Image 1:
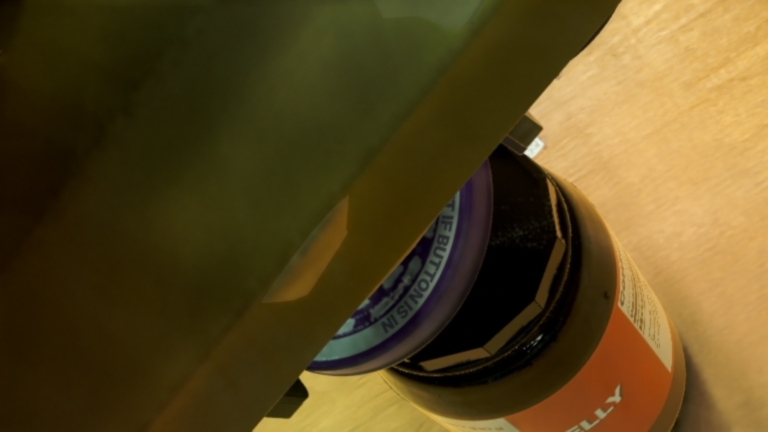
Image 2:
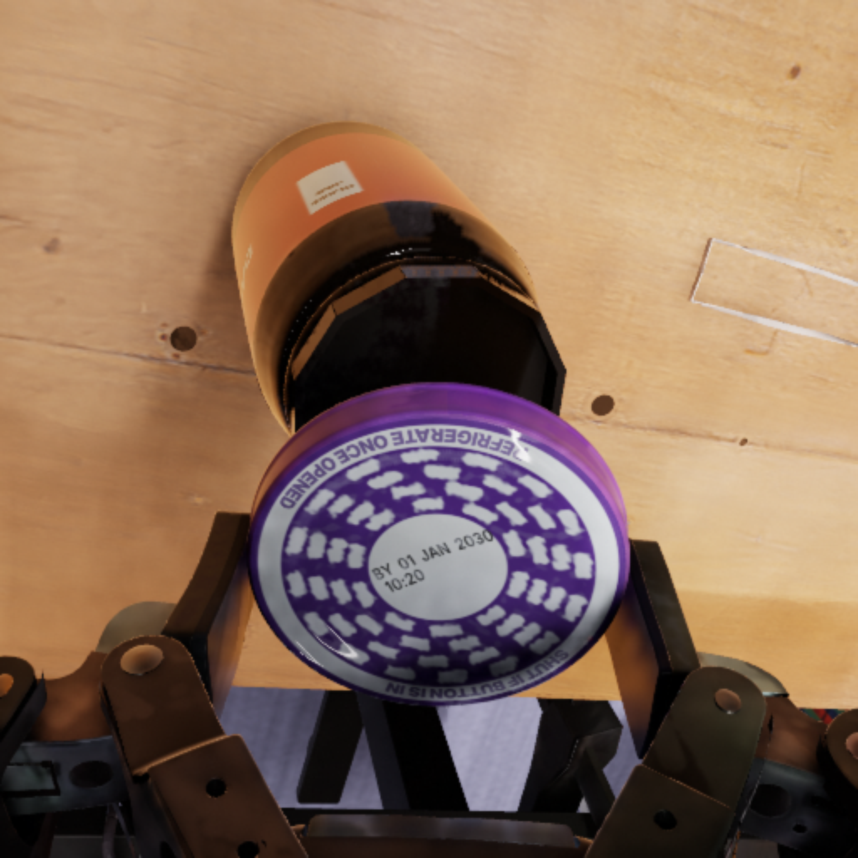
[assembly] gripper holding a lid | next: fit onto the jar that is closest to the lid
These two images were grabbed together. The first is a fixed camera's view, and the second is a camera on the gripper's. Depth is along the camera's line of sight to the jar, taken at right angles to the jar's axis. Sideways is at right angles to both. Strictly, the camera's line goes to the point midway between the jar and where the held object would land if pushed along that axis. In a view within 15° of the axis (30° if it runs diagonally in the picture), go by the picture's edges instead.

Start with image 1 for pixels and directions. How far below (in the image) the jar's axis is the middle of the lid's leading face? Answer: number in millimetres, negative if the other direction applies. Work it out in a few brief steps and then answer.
Leading end at [348, 213], jar at [434, 239]
Gap along the axis ≈ 40.8 mm
Pushed straight on, it lands at [421, 278]
Its miss has a component of 37.6 px toward the bottom of the picture
Scale that way ≈ 4.23 px/mm
Offset = 37.6 / 4.23 = 8.9 mm
So: +8.9
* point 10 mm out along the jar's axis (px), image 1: [418, 223]
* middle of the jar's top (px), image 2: [433, 408]
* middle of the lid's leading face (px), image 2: [438, 543]
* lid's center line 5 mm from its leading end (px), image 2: [437, 561]
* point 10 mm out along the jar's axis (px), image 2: [444, 431]
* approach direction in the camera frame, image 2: [-0.23, -0.48, 0.85]
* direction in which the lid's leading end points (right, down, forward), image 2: [0.02, -0.54, 0.84]
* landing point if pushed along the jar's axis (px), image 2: [393, 433]
